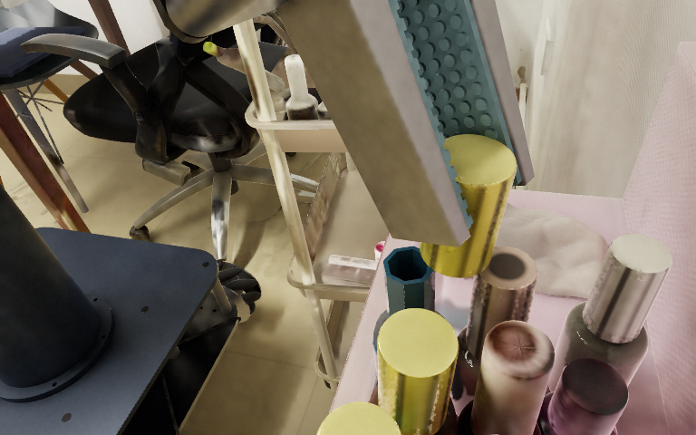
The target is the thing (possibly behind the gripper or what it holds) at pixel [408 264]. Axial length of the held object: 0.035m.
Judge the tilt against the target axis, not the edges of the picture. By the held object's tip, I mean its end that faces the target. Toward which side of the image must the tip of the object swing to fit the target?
Right
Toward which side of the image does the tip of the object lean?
Left
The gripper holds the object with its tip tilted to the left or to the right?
The tip is tilted to the left.
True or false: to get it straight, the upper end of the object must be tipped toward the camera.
False
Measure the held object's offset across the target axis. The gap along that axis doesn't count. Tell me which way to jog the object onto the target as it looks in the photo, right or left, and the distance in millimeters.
Left, 14 millimeters
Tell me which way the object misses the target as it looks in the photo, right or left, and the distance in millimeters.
Right, 14 millimeters
